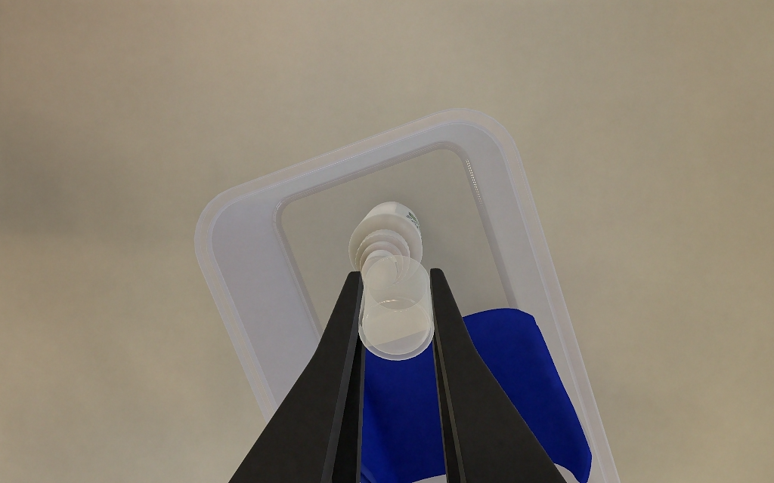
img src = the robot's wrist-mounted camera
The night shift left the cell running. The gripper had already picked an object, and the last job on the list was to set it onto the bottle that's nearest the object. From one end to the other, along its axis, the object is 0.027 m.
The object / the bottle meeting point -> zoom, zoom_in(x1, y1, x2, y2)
zoom_in(320, 200, 450, 330)
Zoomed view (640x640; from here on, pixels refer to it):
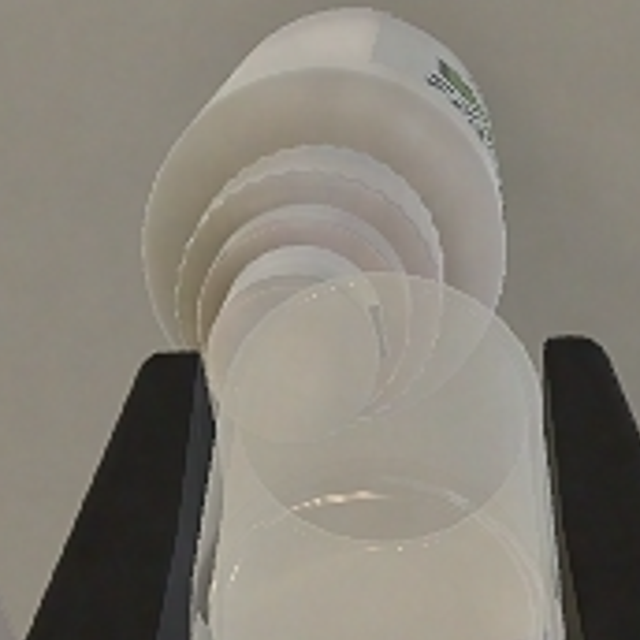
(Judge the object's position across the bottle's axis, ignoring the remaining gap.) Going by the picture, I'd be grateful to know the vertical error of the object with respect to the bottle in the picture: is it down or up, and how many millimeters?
Up, 2.5 mm
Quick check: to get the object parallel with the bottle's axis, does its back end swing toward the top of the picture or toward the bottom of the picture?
Up
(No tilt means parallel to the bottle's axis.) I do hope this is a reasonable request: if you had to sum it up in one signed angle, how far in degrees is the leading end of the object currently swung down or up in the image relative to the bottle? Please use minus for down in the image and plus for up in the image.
+14°
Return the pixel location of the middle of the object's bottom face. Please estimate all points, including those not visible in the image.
(381, 414)
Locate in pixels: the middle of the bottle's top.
(291, 362)
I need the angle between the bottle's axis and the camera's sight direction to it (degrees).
14
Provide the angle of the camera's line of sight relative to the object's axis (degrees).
29
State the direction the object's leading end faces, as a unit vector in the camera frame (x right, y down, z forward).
[0.03, -0.40, 0.92]
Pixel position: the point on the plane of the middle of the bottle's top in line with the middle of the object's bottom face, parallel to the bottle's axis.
(390, 332)
